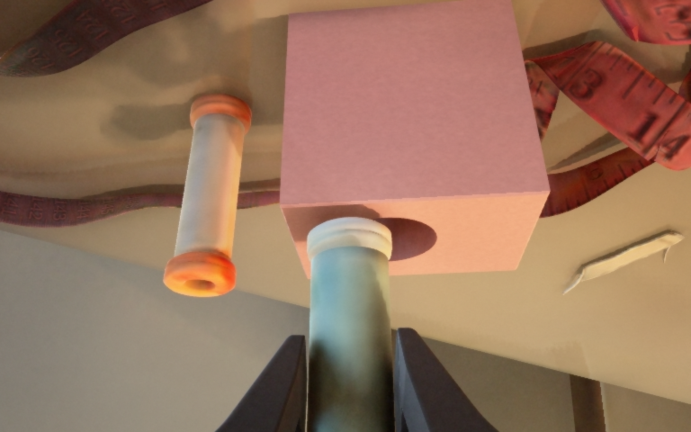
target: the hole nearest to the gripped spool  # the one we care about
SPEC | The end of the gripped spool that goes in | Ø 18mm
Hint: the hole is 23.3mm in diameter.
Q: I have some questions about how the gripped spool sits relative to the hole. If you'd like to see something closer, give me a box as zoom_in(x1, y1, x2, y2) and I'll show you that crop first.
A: zoom_in(200, 62, 570, 432)
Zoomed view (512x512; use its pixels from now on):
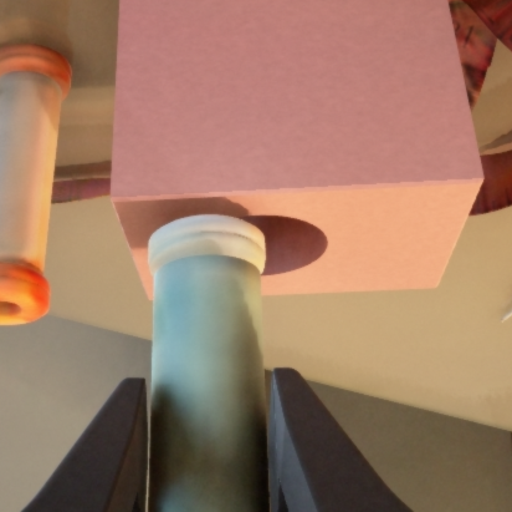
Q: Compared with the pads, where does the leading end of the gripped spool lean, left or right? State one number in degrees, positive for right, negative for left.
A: -1
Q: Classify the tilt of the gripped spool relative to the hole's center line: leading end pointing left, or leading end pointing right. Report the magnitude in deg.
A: 0 degrees
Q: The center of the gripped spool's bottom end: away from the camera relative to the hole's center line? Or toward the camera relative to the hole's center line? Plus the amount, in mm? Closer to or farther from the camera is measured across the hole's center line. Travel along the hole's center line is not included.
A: 10 mm toward
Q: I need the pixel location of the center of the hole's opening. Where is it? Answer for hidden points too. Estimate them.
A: (257, 247)
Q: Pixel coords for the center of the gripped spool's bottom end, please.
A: (206, 238)
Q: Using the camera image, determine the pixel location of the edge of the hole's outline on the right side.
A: (327, 245)
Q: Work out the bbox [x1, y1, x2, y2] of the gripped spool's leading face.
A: [148, 210, 264, 262]
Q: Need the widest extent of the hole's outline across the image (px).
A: 139
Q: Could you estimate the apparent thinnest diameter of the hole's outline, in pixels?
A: 61
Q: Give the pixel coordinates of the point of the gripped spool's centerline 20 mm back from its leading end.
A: (207, 362)
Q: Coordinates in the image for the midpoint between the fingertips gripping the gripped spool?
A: (208, 408)
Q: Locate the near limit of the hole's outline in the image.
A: (258, 214)
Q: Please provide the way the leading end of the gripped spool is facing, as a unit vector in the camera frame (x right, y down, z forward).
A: [0.00, -0.88, 0.47]
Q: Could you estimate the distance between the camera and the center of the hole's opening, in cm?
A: 13.7 cm
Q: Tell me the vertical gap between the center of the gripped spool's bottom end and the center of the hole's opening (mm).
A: 3
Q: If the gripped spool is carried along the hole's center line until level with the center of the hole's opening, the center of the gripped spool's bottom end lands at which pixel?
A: (206, 222)
